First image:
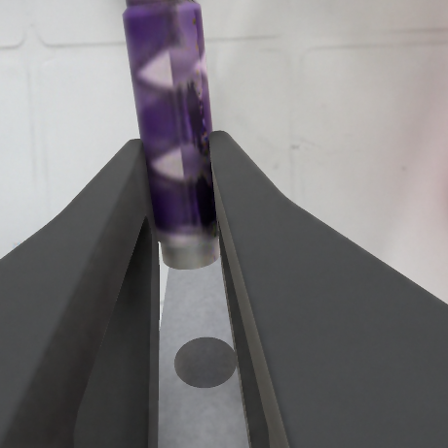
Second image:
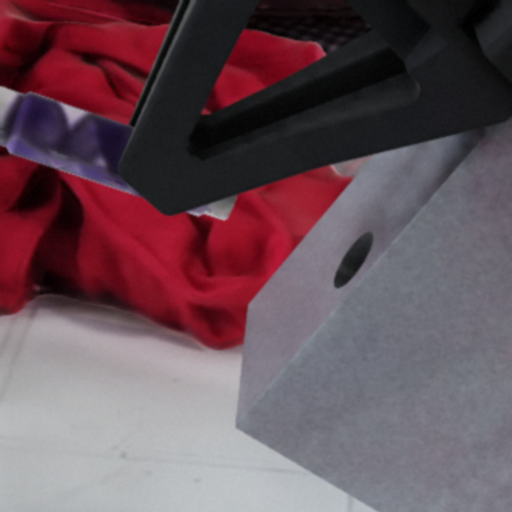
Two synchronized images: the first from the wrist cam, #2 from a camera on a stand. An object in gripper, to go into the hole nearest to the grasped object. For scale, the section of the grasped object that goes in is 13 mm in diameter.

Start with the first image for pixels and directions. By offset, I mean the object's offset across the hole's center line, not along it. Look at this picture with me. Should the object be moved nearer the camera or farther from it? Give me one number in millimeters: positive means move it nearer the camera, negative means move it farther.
+2 mm

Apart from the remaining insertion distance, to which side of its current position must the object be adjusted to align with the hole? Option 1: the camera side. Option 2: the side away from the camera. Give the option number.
1

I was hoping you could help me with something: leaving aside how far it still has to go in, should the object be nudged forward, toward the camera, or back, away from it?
forward

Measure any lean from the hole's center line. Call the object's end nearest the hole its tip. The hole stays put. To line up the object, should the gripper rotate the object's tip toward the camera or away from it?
Rotate the tip 15° away from the camera.

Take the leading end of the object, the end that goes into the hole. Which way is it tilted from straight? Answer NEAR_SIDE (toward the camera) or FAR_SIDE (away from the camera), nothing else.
NEAR_SIDE
